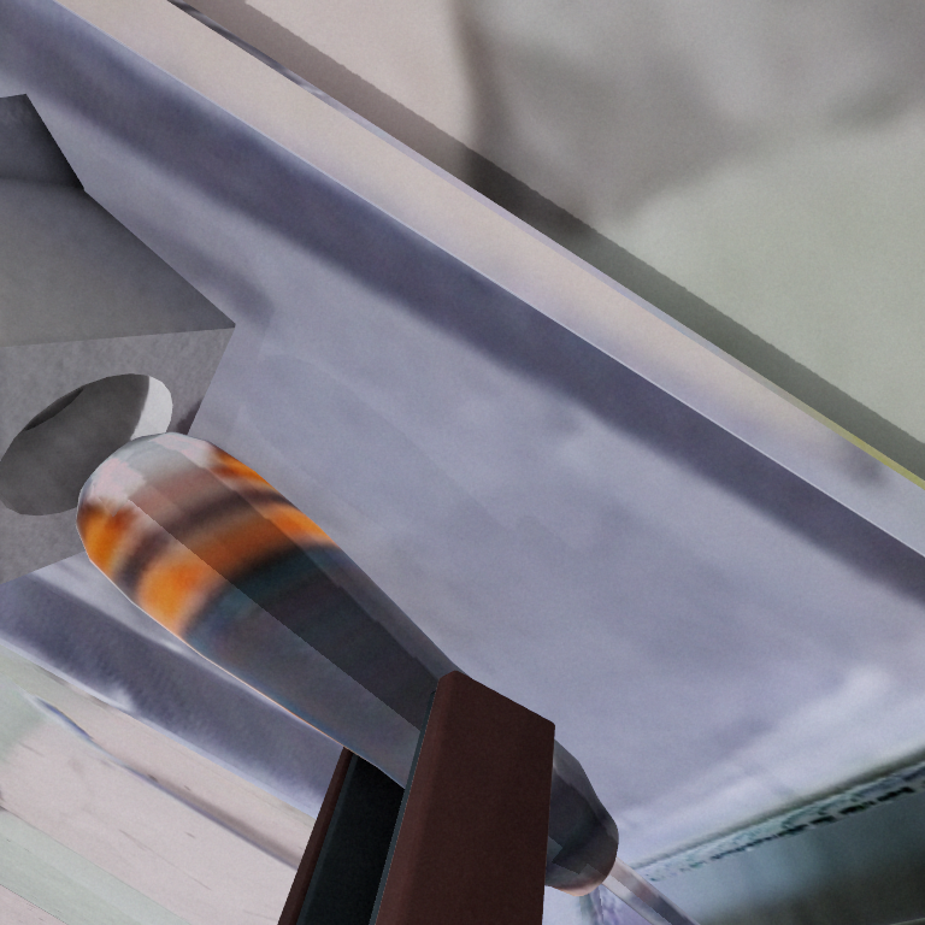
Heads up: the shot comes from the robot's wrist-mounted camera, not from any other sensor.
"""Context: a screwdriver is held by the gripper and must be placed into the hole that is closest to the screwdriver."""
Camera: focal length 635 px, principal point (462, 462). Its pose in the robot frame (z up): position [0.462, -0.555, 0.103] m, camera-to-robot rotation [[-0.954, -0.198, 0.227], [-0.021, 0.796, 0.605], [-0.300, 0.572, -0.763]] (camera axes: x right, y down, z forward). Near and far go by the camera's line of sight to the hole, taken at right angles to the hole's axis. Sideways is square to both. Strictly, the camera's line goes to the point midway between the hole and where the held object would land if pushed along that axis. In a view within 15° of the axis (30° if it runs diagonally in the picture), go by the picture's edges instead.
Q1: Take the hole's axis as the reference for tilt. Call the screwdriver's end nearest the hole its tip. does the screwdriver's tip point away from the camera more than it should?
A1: no
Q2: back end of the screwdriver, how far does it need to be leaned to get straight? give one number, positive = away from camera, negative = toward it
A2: -15°
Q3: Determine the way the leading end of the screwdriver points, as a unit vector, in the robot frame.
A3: [0.82, -0.57, -0.07]
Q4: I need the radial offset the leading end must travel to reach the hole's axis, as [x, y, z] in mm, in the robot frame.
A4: [-0.1, -0.1, -0.1]
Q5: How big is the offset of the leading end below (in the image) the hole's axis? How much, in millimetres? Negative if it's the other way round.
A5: 0.1
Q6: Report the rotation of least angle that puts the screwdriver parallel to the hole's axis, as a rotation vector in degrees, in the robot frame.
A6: [7, 9, 10]
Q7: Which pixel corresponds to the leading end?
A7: (110, 464)
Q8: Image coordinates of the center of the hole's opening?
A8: (93, 446)
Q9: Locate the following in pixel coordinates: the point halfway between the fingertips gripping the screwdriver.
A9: (441, 740)
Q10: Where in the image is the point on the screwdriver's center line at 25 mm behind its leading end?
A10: (230, 562)
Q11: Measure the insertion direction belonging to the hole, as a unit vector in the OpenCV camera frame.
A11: [-0.75, -0.64, 0.16]
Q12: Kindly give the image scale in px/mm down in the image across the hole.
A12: 6.6
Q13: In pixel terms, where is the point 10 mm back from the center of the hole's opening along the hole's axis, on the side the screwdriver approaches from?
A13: (133, 485)
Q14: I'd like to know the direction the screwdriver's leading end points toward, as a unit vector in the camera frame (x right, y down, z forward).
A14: [-0.75, -0.66, -0.11]
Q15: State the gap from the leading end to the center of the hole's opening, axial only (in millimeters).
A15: 4.3
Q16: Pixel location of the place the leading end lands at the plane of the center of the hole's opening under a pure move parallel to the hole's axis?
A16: (92, 447)
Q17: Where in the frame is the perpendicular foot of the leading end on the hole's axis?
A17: (110, 463)
